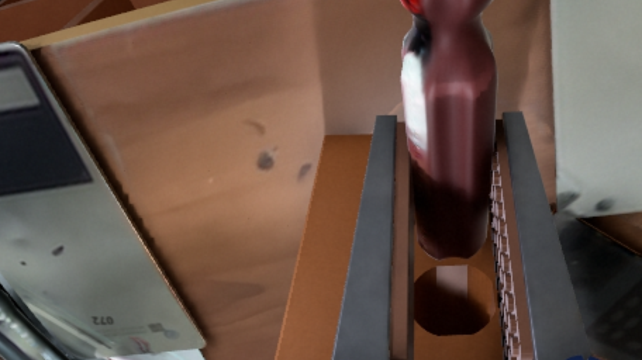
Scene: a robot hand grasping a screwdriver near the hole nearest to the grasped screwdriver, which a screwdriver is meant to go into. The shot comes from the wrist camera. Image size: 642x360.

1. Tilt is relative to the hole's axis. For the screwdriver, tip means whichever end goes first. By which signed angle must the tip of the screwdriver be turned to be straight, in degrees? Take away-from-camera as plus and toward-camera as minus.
-12°

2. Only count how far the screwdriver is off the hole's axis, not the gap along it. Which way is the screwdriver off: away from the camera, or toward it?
away

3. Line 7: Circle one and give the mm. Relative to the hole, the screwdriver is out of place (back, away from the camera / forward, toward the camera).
Back, away from the camera, 12 mm

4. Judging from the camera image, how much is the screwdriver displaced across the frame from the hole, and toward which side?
1 mm toward the left

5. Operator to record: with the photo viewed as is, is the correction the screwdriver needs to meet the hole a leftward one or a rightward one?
Rightward

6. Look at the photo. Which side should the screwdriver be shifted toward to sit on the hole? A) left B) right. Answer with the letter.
B
